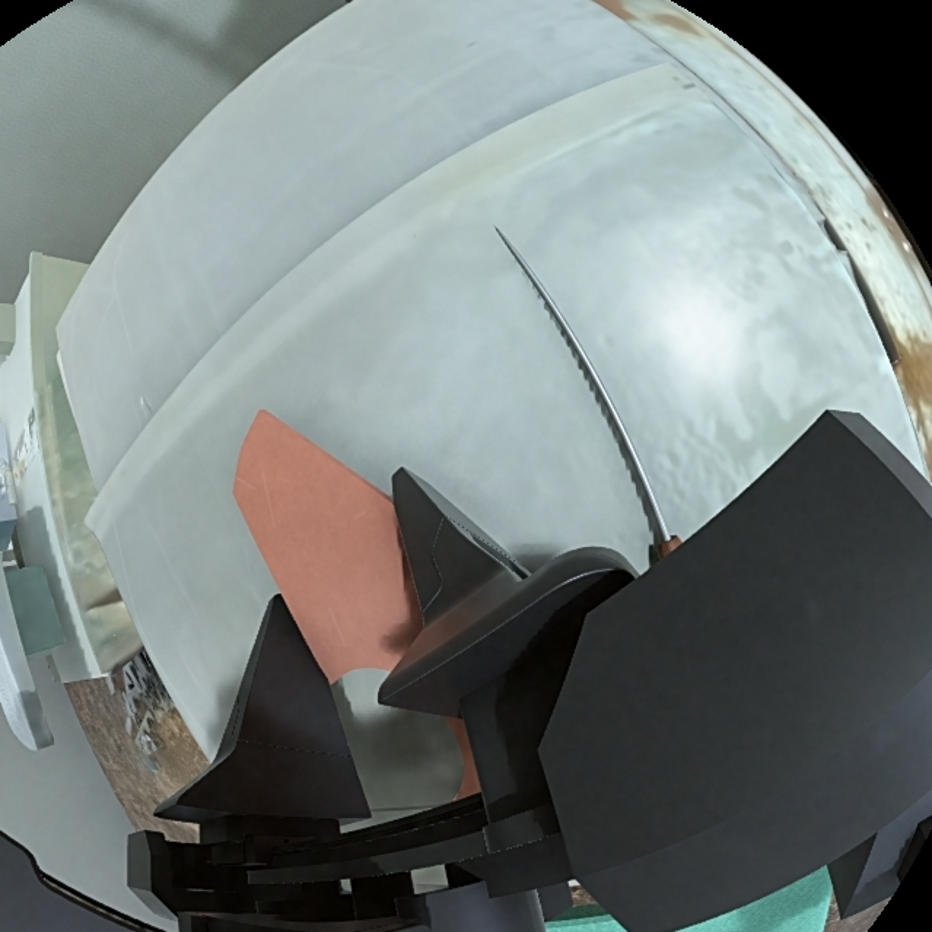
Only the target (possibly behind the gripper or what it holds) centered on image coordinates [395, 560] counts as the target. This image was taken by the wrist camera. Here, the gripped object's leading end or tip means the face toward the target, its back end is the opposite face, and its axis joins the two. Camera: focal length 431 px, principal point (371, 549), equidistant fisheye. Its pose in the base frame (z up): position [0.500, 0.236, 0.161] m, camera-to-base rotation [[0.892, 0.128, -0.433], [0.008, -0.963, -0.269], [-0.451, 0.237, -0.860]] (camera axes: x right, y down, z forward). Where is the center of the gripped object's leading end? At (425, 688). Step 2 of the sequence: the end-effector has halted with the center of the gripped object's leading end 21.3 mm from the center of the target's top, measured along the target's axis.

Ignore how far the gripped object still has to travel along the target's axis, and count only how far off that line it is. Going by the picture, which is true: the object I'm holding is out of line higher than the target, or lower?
lower
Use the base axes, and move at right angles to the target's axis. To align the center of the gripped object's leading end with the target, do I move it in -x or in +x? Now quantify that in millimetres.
19.7 mm -x
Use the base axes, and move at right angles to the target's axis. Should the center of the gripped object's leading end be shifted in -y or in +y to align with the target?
+y
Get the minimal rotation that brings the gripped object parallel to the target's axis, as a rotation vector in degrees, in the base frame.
[-1, 1, 0]
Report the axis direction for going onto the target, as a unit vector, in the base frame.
[0.00, 0.00, -1.00]
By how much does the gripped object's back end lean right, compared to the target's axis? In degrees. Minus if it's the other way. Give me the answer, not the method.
-1
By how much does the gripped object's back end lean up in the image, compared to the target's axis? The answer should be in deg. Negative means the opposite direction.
-1
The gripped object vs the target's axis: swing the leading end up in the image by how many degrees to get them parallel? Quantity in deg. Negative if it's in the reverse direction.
-1
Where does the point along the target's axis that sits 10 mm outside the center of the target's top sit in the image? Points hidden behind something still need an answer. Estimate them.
(381, 569)
